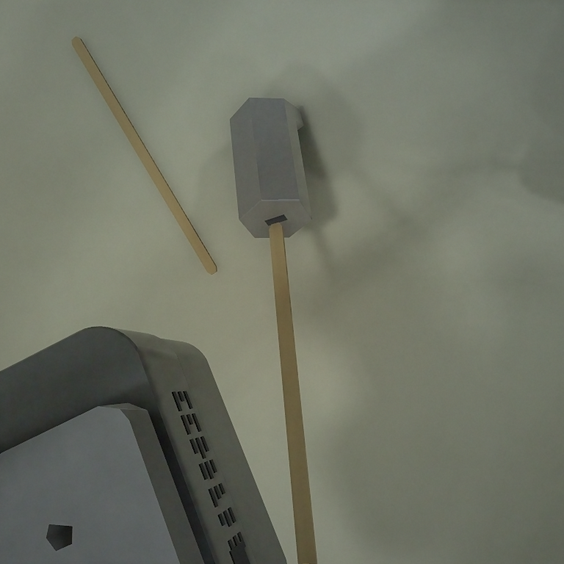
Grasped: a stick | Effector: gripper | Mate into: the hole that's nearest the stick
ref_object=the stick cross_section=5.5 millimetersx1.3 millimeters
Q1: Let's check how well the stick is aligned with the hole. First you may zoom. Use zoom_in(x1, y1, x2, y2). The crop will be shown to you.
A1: zoom_in(210, 200, 310, 300)
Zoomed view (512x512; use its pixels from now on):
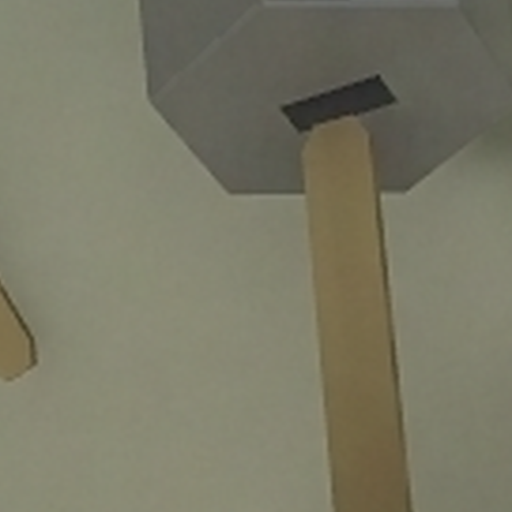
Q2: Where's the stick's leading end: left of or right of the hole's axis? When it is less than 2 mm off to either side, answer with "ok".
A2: ok
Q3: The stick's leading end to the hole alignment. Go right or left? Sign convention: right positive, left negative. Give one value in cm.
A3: 0.0
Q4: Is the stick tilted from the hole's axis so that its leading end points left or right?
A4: right
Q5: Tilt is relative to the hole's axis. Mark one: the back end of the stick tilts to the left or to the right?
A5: left
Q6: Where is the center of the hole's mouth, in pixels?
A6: [338, 104]
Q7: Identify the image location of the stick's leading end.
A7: [336, 124]
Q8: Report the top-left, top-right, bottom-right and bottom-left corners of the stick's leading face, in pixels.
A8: [304, 129], [361, 111], [367, 120], [311, 137]
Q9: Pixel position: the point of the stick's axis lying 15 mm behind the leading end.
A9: [351, 284]
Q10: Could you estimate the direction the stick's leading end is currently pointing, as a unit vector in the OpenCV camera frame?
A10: [-0.08, -0.85, 0.52]
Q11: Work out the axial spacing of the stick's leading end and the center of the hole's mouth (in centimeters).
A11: 0.2
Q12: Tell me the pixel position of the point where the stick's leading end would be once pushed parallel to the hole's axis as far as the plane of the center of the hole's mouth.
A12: [333, 108]
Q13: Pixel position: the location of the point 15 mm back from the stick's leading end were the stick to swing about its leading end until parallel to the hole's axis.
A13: [357, 288]
